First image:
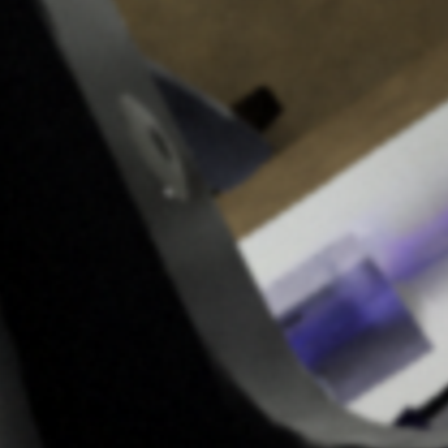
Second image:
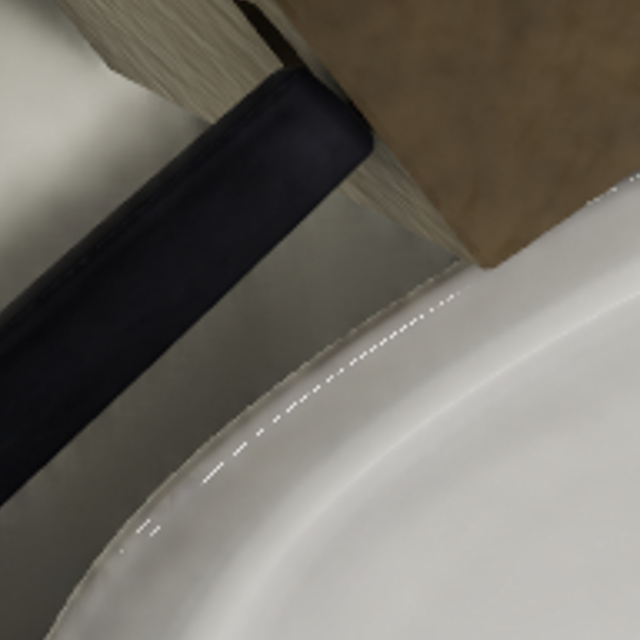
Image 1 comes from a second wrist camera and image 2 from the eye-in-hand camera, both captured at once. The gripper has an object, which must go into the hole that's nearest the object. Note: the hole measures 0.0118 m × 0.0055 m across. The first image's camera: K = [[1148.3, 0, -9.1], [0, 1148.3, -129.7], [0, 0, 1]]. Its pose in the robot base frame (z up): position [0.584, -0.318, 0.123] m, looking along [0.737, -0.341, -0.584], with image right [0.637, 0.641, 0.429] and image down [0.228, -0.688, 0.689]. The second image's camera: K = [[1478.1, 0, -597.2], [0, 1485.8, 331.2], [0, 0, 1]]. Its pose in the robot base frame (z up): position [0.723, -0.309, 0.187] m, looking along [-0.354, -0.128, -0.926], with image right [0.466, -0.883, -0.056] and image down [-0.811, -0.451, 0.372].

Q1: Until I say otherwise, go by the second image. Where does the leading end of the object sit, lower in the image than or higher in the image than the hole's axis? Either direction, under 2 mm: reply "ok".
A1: lower
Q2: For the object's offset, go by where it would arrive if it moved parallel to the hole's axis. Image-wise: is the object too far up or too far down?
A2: Too far down
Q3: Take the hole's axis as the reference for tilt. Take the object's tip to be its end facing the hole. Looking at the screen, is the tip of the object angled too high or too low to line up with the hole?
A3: Too high
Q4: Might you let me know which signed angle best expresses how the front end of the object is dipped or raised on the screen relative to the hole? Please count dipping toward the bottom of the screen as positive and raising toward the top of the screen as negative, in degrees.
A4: -5.9°
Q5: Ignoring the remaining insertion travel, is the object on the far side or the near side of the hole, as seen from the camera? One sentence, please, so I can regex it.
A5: It is on the near side.
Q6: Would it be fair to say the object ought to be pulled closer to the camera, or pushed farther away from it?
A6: pushed
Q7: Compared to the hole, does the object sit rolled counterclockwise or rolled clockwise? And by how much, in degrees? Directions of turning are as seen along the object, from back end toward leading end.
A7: 4.5° counterclockwise
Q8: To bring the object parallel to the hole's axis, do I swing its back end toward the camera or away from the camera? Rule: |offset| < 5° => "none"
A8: none
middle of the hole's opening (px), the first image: (241, 122)
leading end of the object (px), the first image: (246, 165)
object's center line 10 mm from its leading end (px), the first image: (223, 155)
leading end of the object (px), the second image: (338, 98)
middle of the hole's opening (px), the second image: (286, 54)
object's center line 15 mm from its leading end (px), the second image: (179, 245)
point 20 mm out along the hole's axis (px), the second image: (69, 224)
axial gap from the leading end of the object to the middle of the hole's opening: 0 mm
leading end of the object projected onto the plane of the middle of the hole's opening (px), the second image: (343, 95)
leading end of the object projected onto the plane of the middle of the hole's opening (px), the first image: (247, 166)
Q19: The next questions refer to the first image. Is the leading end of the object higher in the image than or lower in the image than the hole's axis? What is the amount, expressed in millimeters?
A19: 6 mm lower
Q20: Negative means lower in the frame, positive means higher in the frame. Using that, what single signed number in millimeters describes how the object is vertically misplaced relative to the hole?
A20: -6 mm
